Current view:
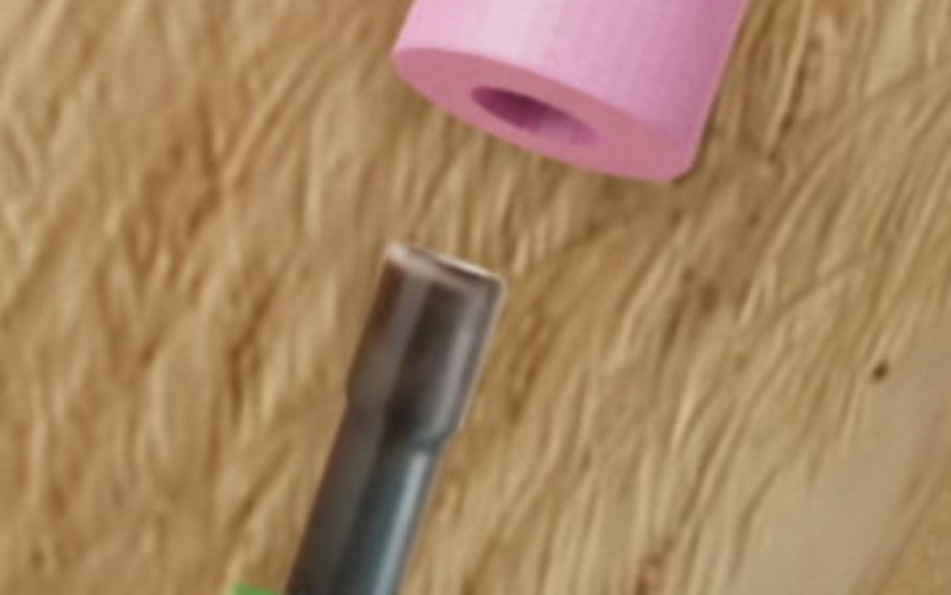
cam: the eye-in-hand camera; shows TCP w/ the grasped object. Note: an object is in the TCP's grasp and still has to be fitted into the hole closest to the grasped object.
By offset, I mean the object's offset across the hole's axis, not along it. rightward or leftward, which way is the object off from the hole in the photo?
leftward
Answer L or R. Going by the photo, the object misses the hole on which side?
L
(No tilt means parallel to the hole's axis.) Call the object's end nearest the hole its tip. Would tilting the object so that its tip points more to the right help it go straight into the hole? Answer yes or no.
yes
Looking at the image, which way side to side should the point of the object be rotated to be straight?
Right
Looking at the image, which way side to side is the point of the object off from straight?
Left
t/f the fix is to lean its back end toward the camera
true
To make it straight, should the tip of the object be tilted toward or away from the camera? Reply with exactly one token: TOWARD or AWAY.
AWAY
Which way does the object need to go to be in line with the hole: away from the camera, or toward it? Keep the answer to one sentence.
It needs to go toward the camera.
